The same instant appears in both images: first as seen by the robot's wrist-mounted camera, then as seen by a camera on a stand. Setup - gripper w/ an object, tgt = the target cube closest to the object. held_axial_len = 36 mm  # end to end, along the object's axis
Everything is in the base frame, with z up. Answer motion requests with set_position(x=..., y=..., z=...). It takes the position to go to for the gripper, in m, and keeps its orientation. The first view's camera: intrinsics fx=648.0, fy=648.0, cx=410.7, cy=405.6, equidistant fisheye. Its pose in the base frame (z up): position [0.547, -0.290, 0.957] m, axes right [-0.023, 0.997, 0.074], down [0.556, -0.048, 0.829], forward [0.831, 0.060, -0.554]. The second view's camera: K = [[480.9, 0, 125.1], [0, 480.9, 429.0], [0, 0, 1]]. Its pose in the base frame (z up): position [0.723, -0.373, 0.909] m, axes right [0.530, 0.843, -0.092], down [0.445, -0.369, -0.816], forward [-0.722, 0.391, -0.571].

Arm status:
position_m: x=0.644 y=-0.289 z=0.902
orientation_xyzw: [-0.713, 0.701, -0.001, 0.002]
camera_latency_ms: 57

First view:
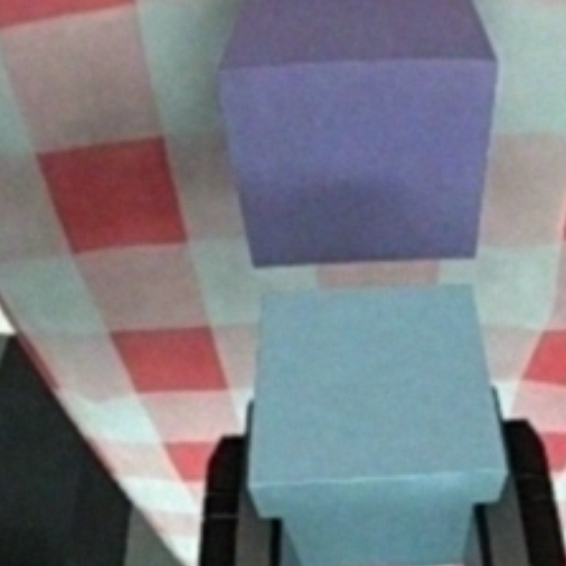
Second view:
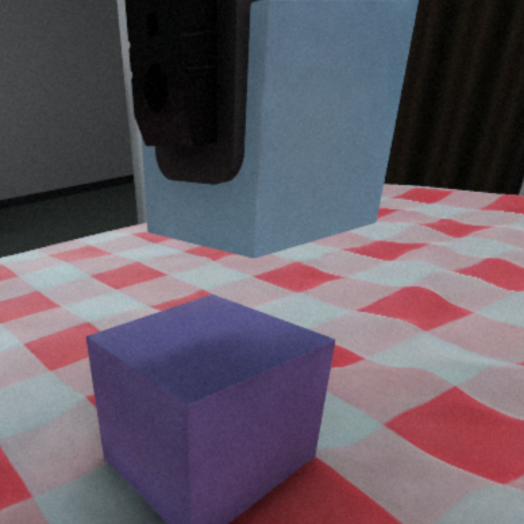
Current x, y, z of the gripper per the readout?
x=0.644 y=-0.289 z=0.902
